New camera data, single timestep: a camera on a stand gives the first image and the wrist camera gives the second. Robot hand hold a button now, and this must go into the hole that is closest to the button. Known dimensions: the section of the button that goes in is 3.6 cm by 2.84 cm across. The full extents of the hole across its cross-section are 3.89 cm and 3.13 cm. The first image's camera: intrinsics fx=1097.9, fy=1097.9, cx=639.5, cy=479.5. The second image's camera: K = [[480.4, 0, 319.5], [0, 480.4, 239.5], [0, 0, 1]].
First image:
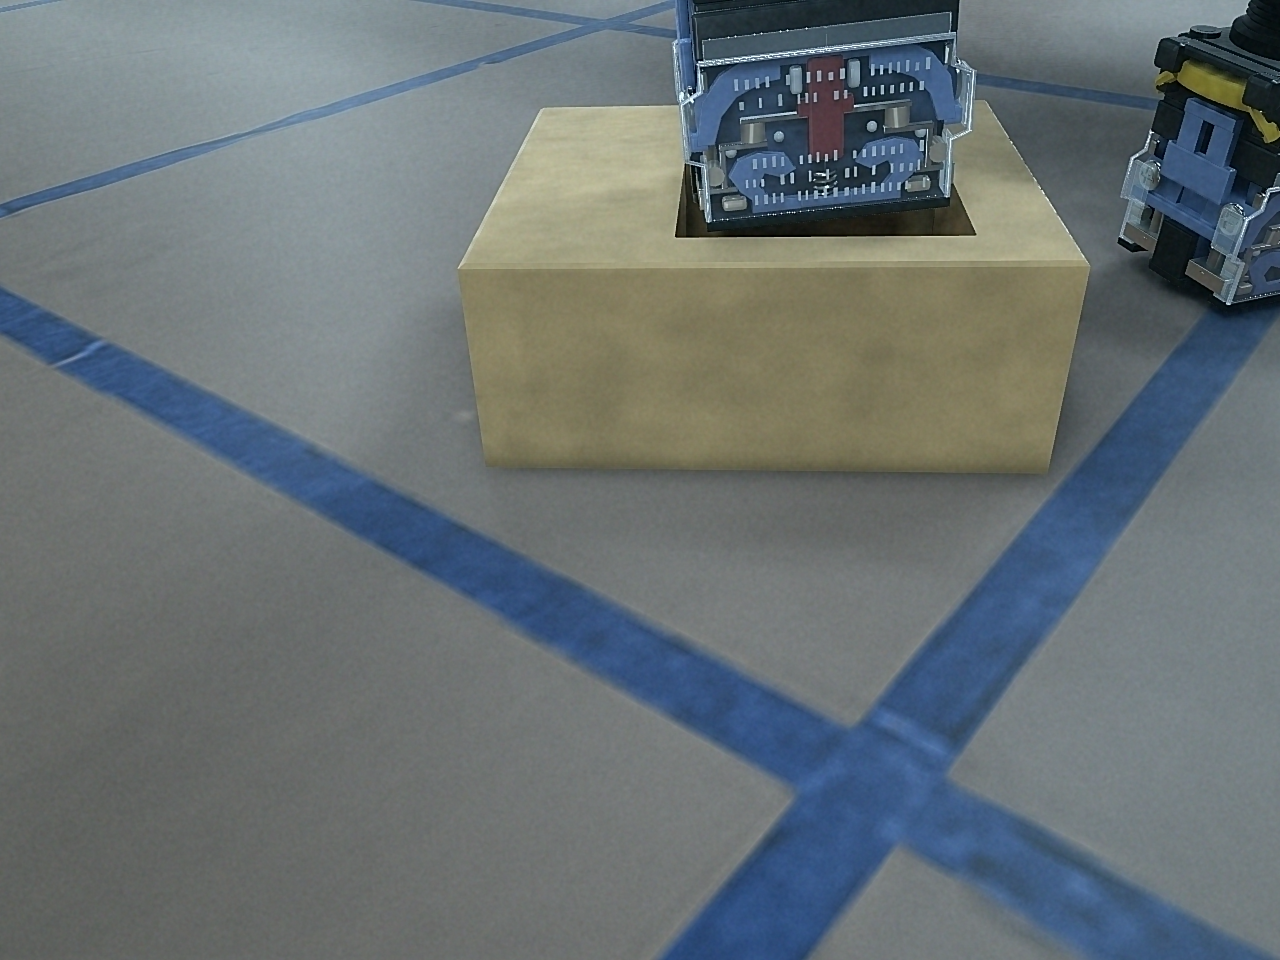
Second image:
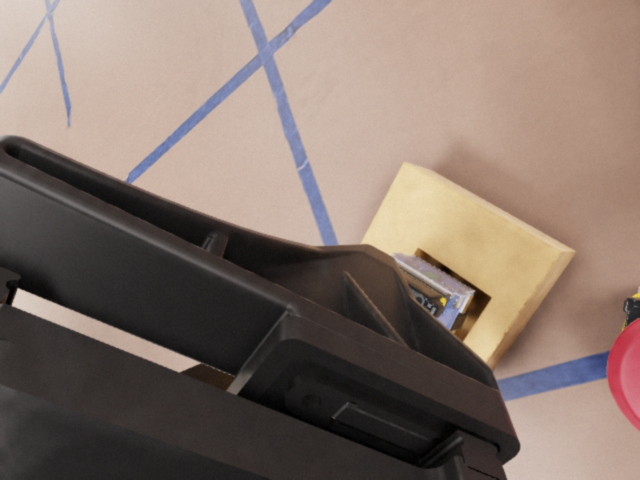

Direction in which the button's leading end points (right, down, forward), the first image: [0.11, 0.80, 0.59]
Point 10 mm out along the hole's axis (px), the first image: (821, 122)
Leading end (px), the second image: (431, 300)
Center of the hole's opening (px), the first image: (817, 193)
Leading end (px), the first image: (813, 180)
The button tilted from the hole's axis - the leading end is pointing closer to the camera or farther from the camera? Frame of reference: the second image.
Closer
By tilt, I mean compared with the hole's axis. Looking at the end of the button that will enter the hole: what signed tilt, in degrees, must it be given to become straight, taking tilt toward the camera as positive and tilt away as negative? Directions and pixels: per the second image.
-4.1°
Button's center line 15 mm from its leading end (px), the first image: (811, 71)
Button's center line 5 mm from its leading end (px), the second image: (426, 301)
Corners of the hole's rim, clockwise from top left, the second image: (418, 247), (492, 297), (453, 357), (385, 303)
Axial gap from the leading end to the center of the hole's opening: 2.0 mm
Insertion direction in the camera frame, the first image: [0.04, 0.82, 0.57]
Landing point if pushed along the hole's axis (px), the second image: (433, 299)
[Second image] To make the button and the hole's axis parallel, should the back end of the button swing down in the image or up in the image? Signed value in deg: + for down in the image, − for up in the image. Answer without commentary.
1.4
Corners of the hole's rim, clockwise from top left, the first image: (685, 159), (941, 155), (977, 235), (674, 237)
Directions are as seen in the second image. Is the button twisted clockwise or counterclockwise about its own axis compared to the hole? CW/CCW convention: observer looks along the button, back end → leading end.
Counterclockwise
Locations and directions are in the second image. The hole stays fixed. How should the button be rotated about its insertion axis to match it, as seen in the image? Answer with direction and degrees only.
clockwise 4.8 degrees
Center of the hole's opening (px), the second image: (435, 300)
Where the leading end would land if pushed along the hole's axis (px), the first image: (812, 194)
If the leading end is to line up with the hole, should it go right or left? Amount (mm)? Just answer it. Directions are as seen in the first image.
0.7 mm right
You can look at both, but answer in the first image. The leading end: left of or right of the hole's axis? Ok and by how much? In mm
0.7 mm left
